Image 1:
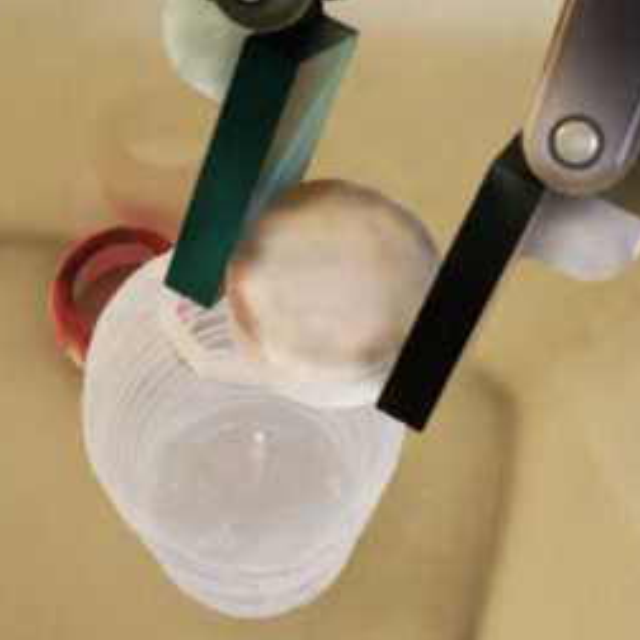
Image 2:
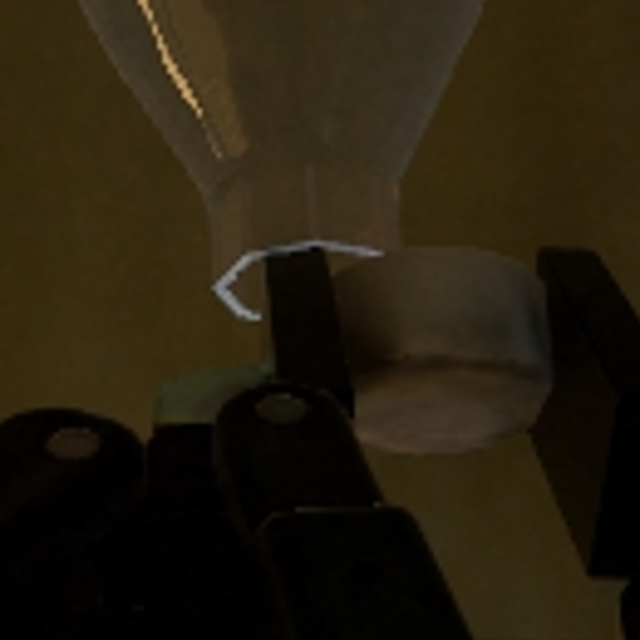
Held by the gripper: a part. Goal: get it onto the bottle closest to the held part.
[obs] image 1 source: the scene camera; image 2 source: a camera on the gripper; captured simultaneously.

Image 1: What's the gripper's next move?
Swing the part's rear end 4° nearer to the camera, pivoting on its leading end. Shift the part 13.1 mm to the left and 4.4 mm further from the camera. Then slide it straight on.
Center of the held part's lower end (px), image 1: [330, 313]
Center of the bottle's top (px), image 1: [238, 288]
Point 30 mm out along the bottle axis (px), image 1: [232, 196]
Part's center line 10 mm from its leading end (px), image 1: [334, 282]
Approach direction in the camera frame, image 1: [-0.06, 0.40, 0.91]
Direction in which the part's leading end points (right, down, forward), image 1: [-0.06, 0.46, 0.88]
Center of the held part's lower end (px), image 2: [426, 302]
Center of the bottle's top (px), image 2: [308, 285]
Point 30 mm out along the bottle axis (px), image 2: [324, 525]
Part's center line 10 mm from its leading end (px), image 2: [431, 378]
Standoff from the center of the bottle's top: 3.7 mm
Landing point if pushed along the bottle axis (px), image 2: [423, 274]
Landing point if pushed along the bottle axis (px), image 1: [329, 322]
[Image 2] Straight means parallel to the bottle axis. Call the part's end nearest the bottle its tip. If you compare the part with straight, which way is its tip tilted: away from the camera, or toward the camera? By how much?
Away from the camera, 4 degrees
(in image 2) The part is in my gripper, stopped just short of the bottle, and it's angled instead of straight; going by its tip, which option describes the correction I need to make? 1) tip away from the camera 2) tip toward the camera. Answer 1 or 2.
2
